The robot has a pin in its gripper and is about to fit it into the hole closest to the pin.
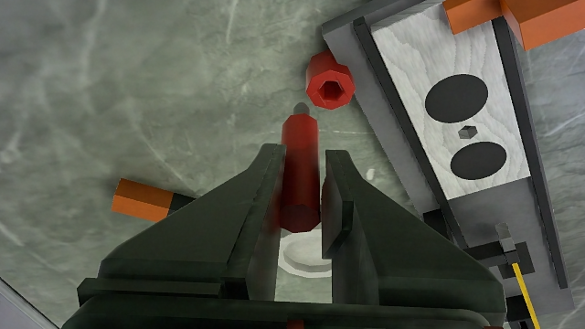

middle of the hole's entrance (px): (330, 90)
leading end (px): (301, 106)
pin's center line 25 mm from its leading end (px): (300, 150)
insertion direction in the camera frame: [0.03, -0.71, 0.71]
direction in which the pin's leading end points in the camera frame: [0.03, -0.67, 0.74]
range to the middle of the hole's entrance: 18.5 cm
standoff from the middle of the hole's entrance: 0.013 m
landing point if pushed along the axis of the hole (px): (302, 85)
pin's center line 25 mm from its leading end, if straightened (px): (300, 153)
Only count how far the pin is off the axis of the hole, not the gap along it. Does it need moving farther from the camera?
Yes.
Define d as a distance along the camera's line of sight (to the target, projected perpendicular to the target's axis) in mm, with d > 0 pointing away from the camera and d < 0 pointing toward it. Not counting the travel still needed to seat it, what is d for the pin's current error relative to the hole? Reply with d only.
-3
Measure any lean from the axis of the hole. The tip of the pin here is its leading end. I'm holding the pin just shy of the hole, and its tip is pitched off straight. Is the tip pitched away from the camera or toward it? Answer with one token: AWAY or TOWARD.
AWAY
